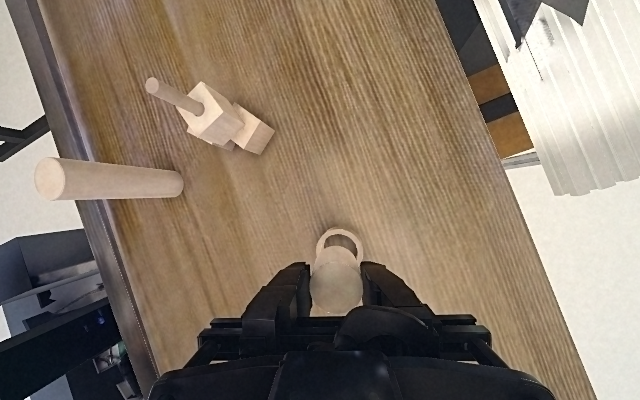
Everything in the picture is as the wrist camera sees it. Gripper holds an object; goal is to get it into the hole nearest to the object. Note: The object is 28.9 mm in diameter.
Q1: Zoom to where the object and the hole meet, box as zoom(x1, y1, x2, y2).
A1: zoom(280, 210, 390, 320)
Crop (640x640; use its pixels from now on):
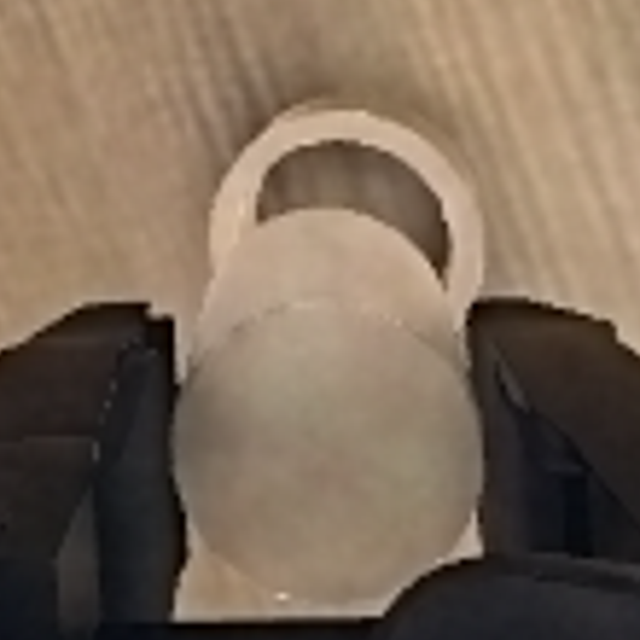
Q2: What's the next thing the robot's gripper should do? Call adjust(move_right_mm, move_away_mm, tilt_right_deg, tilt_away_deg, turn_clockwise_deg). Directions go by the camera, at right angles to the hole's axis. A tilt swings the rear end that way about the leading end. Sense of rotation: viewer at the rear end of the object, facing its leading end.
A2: adjust(-1.4, 2.3, -7, 2, 0)
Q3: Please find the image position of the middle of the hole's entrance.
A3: x=342, y=247
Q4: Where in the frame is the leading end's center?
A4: x=325, y=328
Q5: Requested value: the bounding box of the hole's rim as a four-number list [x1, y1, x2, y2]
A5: [237, 141, 451, 353]
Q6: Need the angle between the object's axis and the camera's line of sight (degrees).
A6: 21
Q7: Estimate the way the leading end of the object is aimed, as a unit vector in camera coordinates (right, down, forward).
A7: [0.08, -0.05, 1.00]
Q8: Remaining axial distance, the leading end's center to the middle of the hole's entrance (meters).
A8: Unclear at this size: roughly 0.0240 to 0.0430 m. A closer look would settle it.
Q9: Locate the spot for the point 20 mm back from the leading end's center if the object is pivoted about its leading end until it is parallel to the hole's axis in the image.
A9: x=299, y=402
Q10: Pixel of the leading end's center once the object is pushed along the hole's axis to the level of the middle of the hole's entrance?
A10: x=357, y=237
